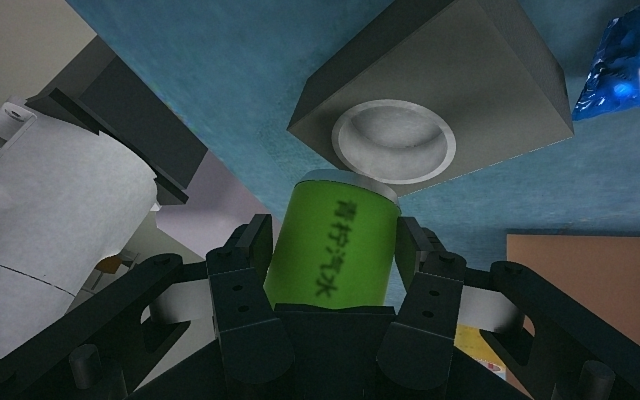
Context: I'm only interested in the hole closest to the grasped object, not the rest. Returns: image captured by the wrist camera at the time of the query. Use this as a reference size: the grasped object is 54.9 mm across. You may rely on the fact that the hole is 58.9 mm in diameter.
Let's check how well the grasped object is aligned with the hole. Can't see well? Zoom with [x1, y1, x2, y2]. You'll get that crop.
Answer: [160, 0, 530, 370]
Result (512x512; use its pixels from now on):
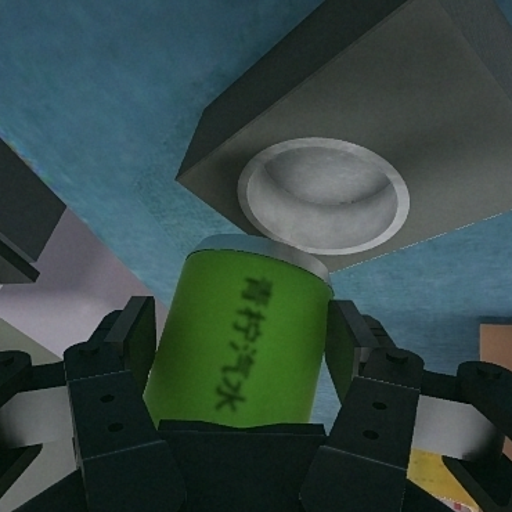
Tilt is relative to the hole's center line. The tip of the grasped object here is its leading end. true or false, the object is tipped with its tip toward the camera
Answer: true
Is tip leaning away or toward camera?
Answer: toward
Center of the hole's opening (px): [319, 204]
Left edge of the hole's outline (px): [246, 190]
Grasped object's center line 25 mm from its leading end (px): [246, 328]
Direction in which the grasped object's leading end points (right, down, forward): [0.26, -0.92, 0.28]
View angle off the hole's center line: 48°
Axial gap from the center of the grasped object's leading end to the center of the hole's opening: 0.0335 m
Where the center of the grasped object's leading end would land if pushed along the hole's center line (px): [280, 195]
